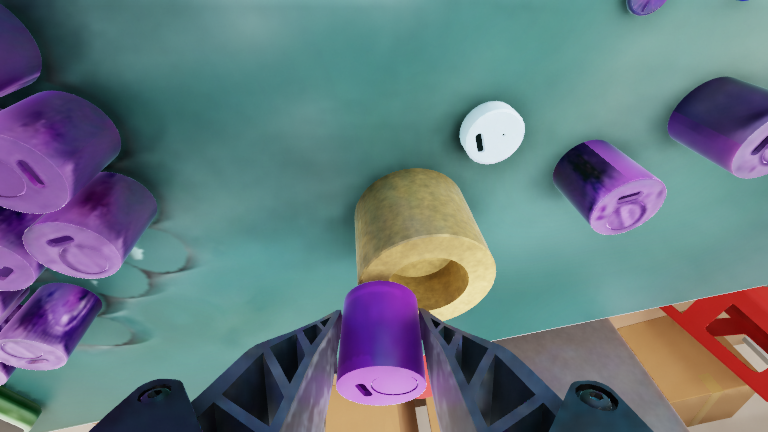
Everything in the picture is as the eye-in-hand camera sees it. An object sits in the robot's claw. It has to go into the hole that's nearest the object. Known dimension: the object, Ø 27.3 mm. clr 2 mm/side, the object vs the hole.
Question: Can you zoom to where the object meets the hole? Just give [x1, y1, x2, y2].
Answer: [250, 162, 520, 432]
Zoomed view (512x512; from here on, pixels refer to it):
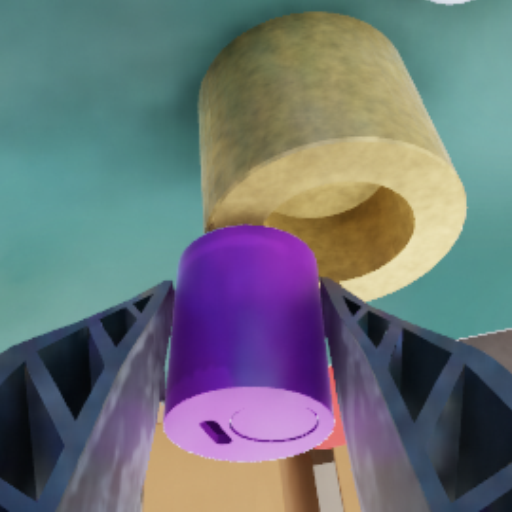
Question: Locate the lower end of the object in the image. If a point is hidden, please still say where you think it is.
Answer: [247, 268]
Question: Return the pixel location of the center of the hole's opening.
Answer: [336, 236]
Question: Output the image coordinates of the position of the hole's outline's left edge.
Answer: [258, 250]
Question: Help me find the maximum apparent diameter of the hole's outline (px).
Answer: 159 px
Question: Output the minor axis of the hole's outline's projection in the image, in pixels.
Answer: 98 px
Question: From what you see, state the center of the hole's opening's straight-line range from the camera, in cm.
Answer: 12.7 cm
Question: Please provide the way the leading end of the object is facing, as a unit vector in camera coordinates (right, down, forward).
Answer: [-0.02, -0.64, 0.77]
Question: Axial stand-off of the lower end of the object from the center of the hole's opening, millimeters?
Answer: 2.8 mm
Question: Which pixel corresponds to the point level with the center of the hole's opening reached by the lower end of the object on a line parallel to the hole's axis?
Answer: [246, 257]
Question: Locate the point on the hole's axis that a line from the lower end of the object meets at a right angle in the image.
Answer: [339, 248]
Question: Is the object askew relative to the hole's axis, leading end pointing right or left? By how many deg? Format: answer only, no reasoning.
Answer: right, 5°
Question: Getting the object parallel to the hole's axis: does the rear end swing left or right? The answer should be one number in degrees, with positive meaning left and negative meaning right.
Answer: -5
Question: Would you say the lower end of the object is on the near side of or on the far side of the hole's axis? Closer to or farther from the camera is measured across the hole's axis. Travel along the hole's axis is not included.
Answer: far side
